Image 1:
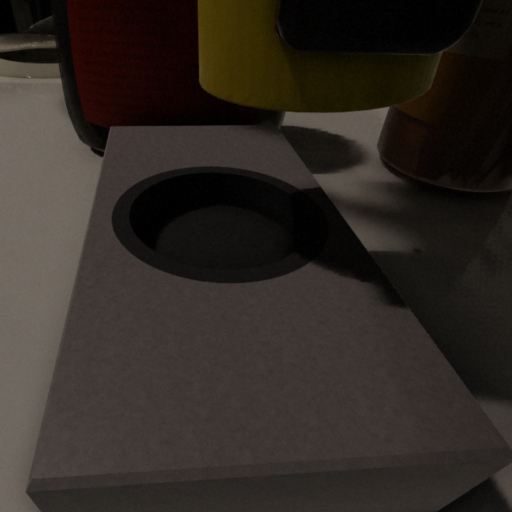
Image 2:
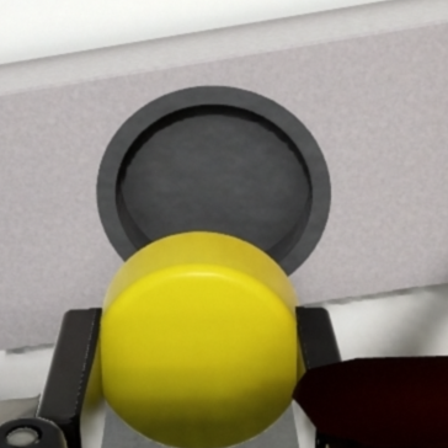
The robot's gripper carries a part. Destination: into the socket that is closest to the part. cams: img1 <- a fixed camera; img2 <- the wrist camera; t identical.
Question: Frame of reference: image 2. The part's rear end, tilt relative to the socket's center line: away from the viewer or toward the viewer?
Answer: toward
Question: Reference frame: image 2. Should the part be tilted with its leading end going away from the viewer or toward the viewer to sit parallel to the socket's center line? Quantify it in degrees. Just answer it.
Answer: 4° toward
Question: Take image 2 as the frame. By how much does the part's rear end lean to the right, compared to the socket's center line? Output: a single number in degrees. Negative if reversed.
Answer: -1
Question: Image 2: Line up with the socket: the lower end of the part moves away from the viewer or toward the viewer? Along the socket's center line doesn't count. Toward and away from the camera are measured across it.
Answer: toward
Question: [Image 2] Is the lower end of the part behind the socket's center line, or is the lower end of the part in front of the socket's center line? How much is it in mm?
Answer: 14.1 mm behind
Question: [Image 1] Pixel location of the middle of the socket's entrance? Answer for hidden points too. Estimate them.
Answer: (218, 212)
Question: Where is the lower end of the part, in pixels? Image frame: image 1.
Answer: (307, 77)
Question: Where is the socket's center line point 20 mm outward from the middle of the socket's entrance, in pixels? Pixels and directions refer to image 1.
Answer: (226, 128)
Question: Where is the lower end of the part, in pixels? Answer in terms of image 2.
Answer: (201, 323)
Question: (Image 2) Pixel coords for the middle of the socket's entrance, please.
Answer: (214, 197)
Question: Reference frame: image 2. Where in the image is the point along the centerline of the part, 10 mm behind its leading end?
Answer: (199, 347)
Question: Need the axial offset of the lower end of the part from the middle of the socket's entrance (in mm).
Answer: 30.4
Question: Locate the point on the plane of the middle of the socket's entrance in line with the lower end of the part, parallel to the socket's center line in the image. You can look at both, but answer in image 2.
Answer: (207, 253)
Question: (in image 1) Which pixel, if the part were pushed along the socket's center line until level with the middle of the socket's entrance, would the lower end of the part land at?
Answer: (276, 219)
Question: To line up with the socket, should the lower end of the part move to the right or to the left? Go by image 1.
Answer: left
